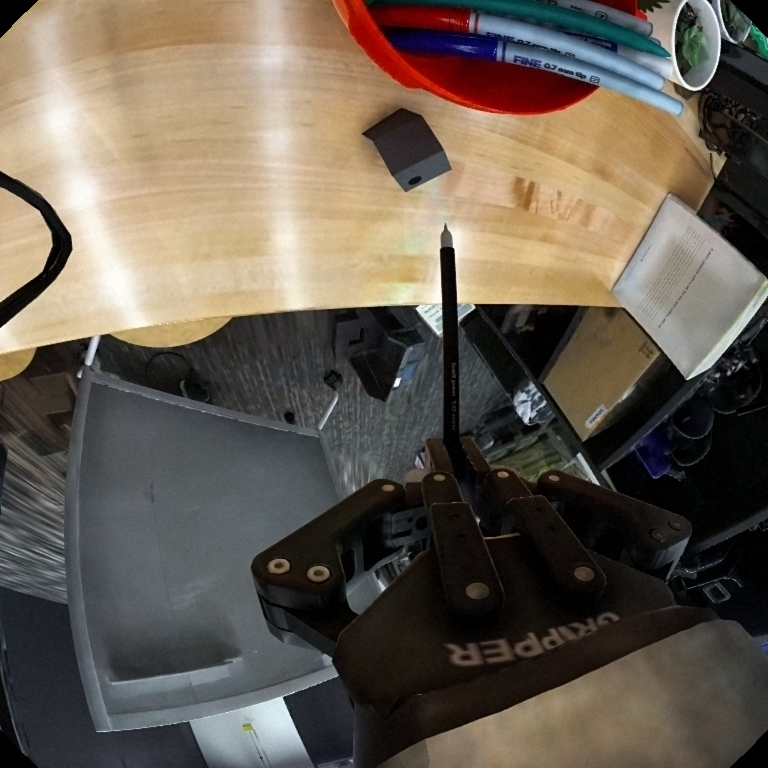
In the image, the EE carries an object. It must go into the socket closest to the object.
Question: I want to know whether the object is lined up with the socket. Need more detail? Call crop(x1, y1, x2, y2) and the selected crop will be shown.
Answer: crop(370, 140, 520, 290)
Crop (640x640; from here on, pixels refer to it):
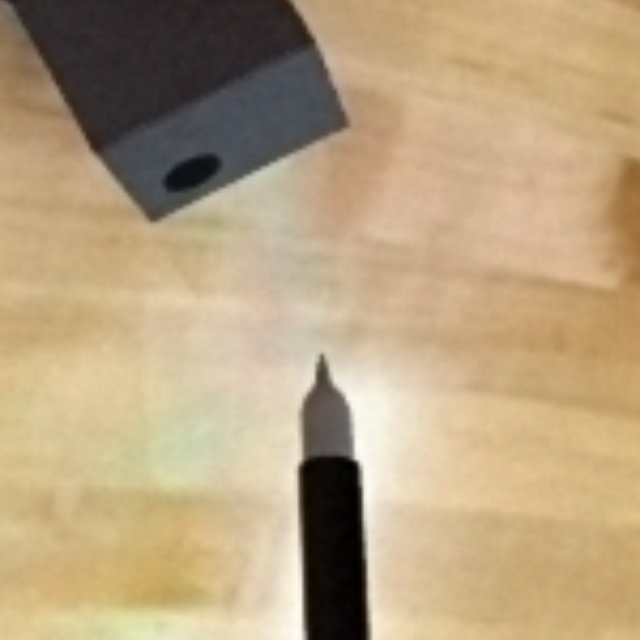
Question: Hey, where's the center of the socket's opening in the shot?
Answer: (192, 173)
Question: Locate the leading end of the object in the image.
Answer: (321, 355)
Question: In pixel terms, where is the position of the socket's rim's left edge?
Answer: (163, 187)
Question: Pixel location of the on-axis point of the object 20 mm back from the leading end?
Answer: (330, 507)
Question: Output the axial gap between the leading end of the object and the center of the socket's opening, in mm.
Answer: 31.7
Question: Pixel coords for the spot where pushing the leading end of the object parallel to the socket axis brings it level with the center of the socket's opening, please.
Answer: (210, 148)
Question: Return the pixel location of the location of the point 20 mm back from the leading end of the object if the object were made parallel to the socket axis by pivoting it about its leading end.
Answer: (395, 501)
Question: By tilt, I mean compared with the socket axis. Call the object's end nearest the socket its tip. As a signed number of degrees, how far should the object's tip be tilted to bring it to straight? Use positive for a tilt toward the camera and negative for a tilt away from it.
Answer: +11°
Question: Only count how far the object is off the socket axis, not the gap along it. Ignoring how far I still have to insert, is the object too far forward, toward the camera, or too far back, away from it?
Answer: It's too far forward.
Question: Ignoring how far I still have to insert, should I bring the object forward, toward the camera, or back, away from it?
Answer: I should bring it back.
